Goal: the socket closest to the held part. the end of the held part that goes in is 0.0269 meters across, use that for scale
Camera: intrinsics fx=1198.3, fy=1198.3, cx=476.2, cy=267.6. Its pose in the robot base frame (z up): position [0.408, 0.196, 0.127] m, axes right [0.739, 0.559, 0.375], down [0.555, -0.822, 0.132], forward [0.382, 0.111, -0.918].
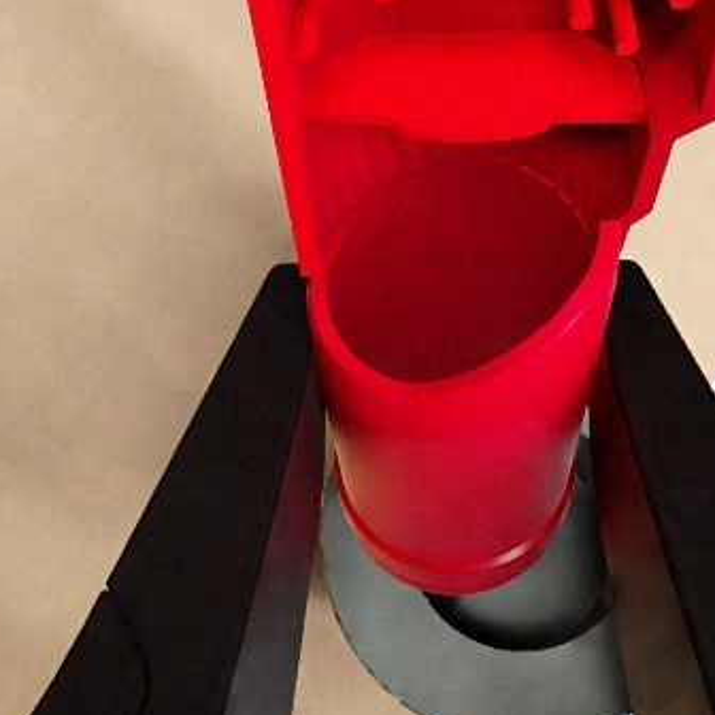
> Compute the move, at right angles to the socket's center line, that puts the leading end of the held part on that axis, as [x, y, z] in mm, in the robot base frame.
[7.9, 1.5, 4.6]

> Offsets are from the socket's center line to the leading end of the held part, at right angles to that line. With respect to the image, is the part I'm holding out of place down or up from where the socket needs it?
up

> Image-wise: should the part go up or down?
Down

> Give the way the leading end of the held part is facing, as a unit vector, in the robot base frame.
[0.60, -0.36, -0.71]

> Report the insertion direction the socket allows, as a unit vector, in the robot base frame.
[0.52, -0.15, -0.84]

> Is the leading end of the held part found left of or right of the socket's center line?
left

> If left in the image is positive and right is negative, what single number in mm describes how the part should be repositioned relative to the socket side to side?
-8 mm

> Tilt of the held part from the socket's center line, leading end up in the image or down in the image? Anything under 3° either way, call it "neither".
down

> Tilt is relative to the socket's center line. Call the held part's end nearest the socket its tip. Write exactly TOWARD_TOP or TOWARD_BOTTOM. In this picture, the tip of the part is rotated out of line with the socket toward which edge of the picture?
TOWARD_BOTTOM

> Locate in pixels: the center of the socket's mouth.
(521, 530)

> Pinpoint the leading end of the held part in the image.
(455, 487)

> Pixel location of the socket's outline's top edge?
(520, 415)

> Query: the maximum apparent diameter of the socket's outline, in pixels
237

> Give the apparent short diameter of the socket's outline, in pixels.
230

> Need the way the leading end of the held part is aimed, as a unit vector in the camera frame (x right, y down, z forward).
[-0.02, 0.53, 0.85]

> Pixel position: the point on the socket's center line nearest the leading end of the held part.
(526, 520)

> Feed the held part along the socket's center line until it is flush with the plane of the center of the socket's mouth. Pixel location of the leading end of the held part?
(455, 499)

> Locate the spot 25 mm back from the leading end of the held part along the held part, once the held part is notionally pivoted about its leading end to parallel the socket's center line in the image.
(454, 455)
